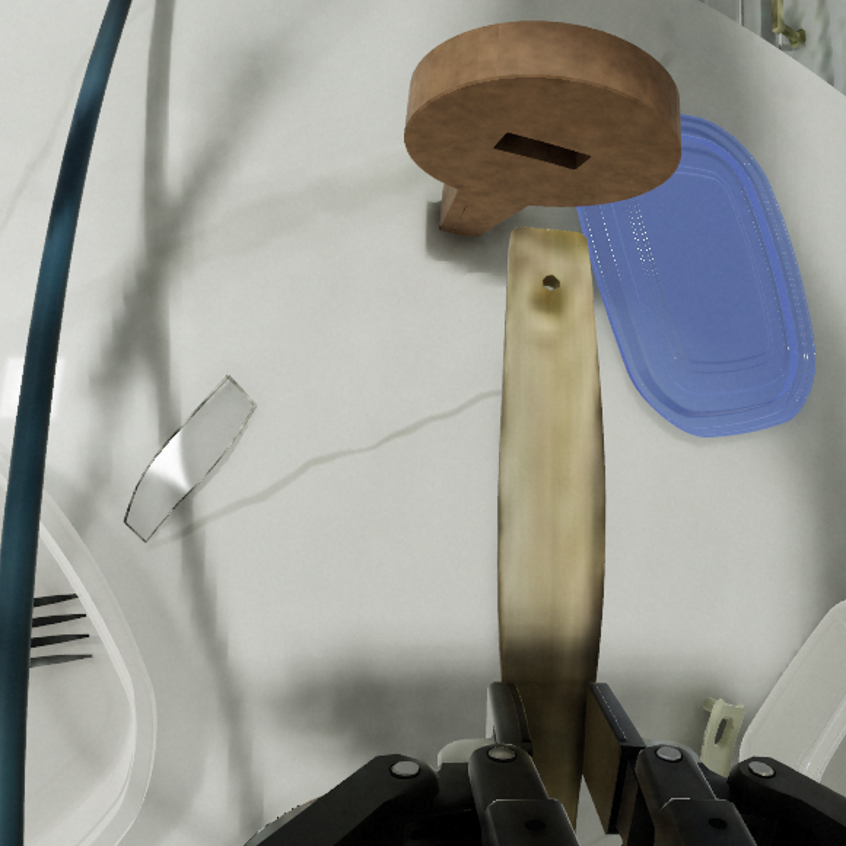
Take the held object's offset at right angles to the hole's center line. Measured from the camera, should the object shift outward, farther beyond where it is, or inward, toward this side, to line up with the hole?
Outward

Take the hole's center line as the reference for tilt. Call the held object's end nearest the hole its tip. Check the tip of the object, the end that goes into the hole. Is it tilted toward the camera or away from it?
Away from it

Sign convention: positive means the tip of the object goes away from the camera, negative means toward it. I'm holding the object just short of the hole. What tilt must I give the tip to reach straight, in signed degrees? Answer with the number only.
-11

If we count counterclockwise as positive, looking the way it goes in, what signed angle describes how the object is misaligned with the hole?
17°

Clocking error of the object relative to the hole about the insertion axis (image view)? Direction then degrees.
CCW 17 deg

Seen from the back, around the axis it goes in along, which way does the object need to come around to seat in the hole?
Clockwise

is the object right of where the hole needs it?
yes

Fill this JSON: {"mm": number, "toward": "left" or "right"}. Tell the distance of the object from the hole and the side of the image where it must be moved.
{"mm": 2.7, "toward": "left"}
